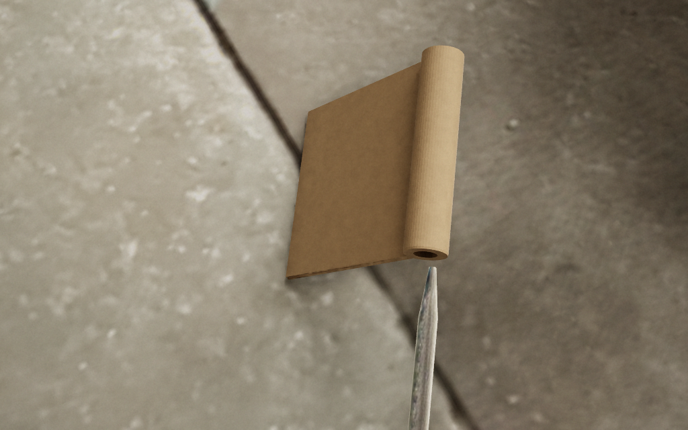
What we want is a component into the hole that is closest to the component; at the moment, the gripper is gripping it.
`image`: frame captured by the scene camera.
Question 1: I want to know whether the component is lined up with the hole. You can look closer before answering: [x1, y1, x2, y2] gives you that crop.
[370, 230, 490, 350]
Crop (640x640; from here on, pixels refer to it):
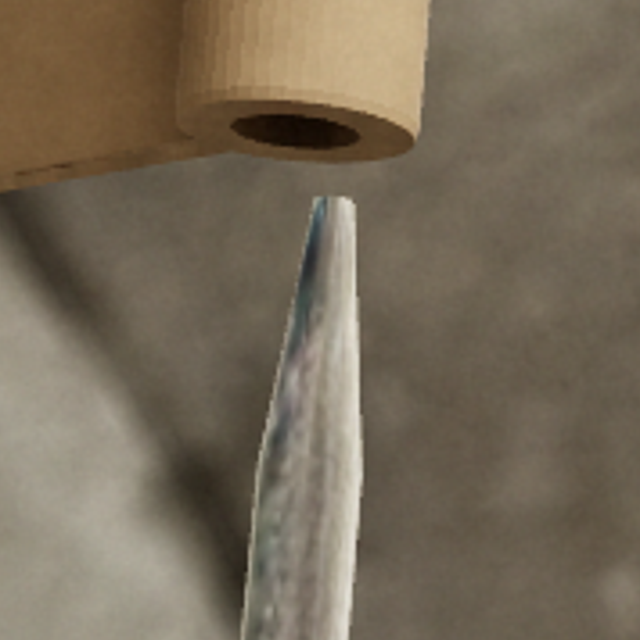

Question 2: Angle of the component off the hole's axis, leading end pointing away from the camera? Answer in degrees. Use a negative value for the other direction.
1

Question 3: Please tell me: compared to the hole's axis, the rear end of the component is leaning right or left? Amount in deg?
0 degrees

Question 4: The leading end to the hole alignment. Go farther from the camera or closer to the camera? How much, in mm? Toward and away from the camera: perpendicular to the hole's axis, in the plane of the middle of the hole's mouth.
10 mm closer

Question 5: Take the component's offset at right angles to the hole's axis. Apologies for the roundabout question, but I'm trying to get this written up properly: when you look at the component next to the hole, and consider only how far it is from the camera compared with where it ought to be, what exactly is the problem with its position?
It's too far from the camera

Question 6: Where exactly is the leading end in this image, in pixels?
[333, 201]

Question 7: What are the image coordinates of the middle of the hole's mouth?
[295, 131]

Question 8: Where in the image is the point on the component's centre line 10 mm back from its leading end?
[316, 392]

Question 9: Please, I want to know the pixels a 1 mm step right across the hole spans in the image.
20.6

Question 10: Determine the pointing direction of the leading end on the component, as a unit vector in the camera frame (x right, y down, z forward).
[0.12, -0.95, 0.30]

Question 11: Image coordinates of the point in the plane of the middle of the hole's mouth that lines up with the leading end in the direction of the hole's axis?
[335, 184]
